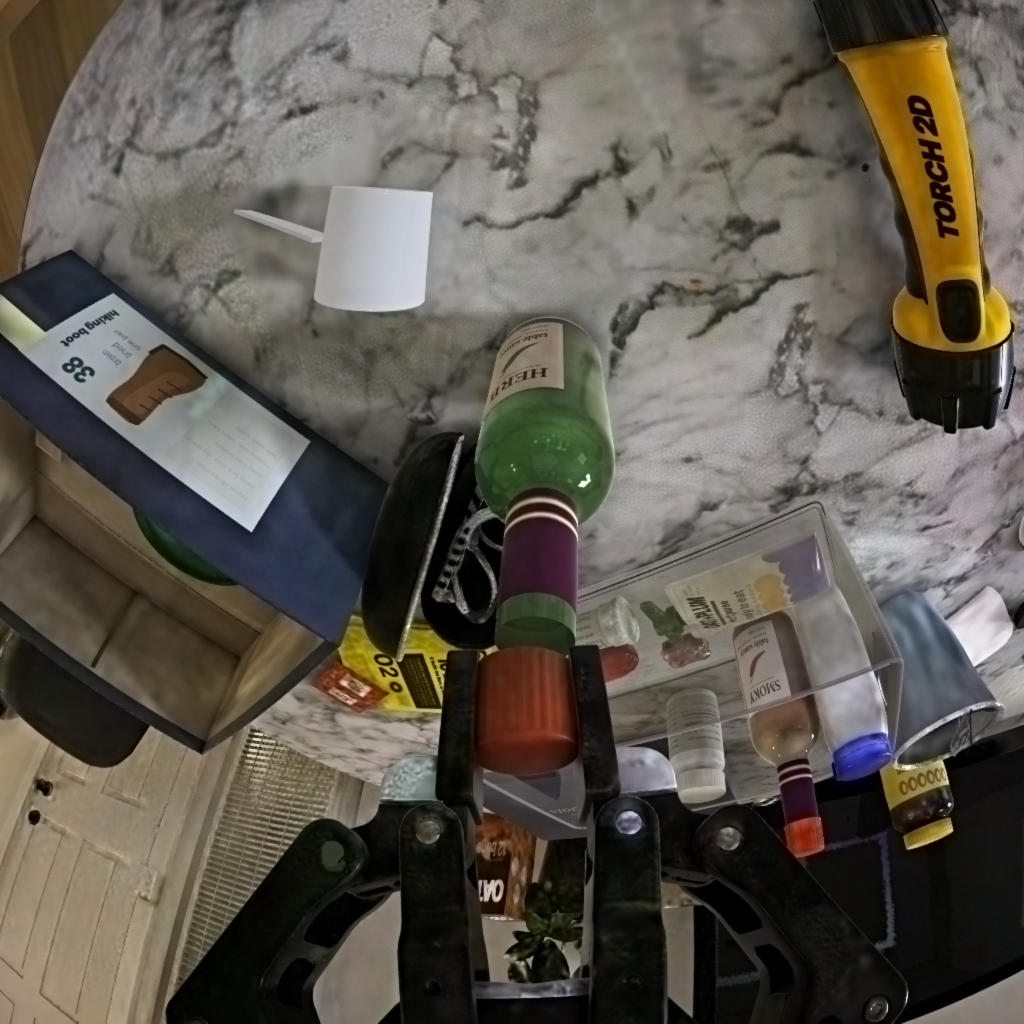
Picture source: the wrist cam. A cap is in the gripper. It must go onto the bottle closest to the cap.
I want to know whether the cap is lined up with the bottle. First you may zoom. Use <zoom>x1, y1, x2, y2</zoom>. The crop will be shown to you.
<zoom>460, 560, 720, 820</zoom>
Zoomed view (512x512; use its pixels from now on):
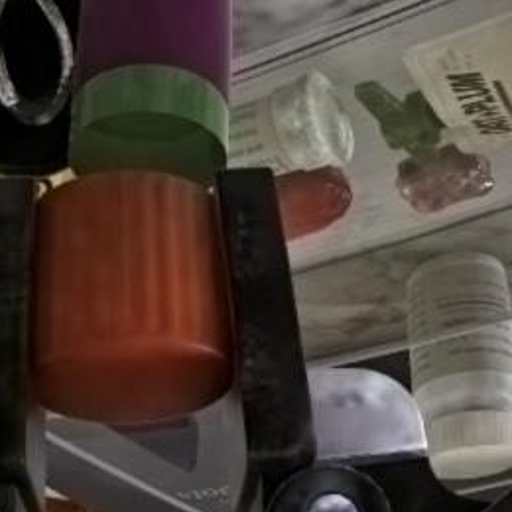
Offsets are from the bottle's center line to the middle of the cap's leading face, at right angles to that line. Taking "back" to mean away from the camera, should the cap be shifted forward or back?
back
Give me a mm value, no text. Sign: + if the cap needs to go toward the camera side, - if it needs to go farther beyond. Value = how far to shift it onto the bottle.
-1.4
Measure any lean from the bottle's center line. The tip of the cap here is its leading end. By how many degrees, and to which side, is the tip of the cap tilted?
5° to the left
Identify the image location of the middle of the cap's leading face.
[124, 224]
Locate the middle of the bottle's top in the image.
[147, 160]
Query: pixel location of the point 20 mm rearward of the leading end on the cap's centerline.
[129, 374]
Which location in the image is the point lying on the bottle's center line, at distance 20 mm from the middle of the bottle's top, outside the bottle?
[137, 298]
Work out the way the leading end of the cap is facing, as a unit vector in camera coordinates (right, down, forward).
[-0.01, -0.65, 0.76]
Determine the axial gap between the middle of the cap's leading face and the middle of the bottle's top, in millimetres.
10.8 mm
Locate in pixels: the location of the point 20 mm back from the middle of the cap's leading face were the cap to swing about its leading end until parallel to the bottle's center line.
[112, 375]
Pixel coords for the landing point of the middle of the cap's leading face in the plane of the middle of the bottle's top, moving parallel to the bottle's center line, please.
[130, 153]
